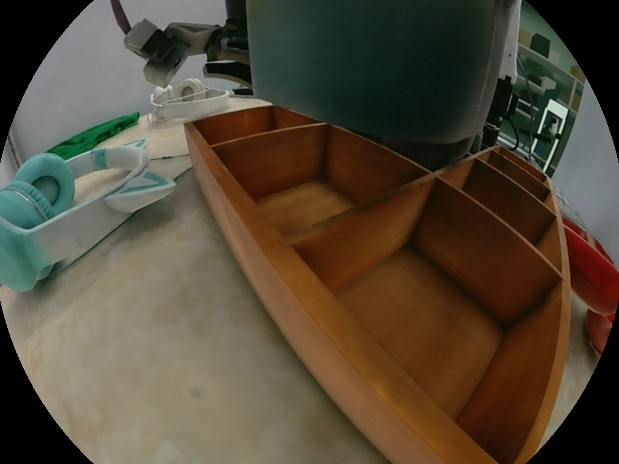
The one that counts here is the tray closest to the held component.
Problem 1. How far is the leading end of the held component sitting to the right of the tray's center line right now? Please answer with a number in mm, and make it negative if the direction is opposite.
+21.3
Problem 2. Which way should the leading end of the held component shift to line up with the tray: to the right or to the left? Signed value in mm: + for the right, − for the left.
-21.3
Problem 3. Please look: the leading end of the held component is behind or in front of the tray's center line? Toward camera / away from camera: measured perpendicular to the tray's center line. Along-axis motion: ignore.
in front
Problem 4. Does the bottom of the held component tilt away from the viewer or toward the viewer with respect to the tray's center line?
away
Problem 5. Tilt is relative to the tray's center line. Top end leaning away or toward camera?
toward
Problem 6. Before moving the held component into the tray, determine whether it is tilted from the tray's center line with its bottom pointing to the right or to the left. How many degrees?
right, 1°
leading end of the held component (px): (374, 97)
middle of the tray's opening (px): (316, 154)
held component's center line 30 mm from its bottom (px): (382, 22)
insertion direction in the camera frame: [-0.05, 0.72, 0.69]
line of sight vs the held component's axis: 79°
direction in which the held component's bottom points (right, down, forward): [-0.01, 0.68, 0.74]
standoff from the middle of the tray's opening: 31.6 mm
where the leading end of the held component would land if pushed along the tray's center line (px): (361, 168)
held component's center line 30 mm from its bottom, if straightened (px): (383, 23)
